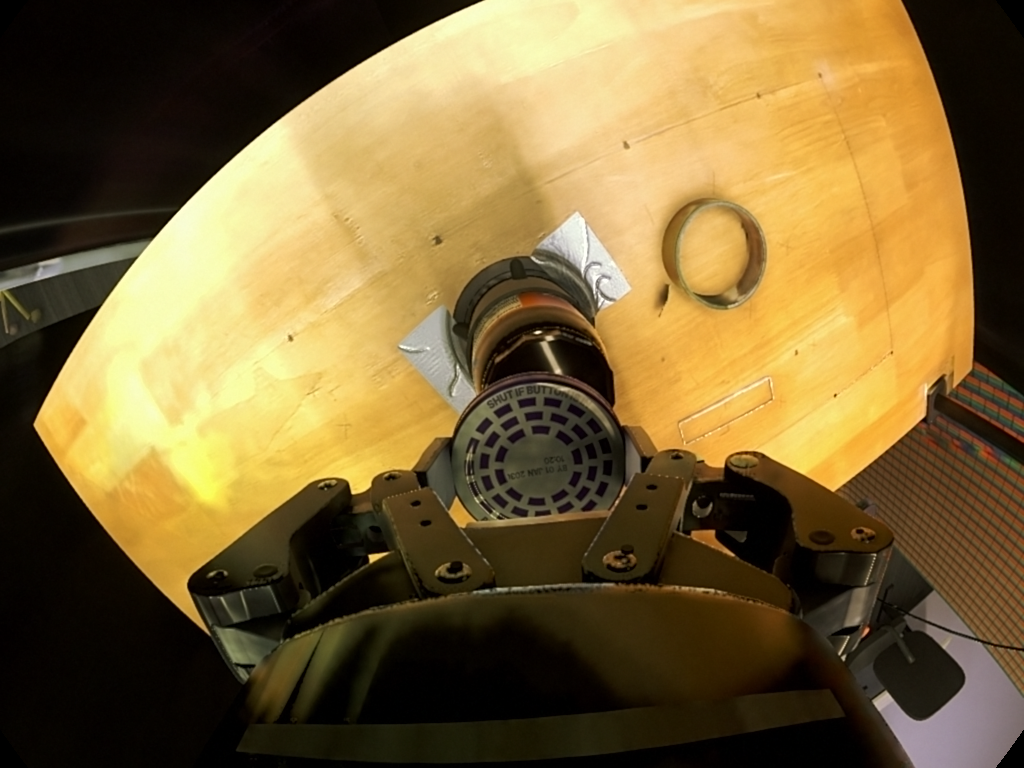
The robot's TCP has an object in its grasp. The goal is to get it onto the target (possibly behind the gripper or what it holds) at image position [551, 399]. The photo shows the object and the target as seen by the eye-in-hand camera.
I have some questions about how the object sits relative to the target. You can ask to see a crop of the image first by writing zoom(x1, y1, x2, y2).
zoom(390, 270, 690, 570)
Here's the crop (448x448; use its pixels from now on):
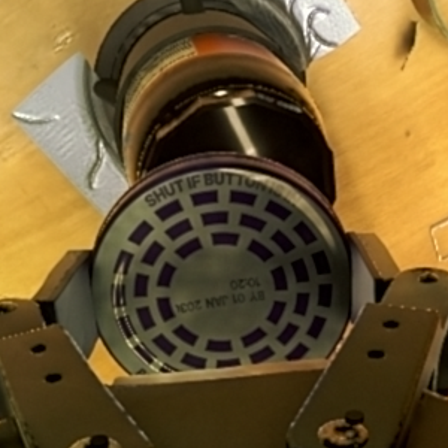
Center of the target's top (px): [241, 193]
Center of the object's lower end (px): [221, 282]
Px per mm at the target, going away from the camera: 3.0
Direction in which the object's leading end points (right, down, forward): [0.04, -0.22, 0.97]
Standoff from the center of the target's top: 36.2 mm
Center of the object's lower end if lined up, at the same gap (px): [263, 252]
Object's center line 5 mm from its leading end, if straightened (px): [224, 293]
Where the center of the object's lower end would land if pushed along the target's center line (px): [206, 218]
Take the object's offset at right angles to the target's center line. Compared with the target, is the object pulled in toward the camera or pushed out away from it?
Pushed out
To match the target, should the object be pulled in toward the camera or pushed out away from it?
Pulled in
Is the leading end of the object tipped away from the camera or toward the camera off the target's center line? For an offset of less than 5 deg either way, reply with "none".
Away
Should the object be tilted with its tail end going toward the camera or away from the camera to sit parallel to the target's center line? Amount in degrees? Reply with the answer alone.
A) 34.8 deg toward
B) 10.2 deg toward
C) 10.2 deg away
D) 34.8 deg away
C
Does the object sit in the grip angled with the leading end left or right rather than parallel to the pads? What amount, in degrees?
Left, 0.2 deg
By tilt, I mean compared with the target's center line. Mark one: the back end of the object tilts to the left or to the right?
left
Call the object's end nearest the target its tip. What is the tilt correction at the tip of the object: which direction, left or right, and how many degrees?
Left, 3.2°
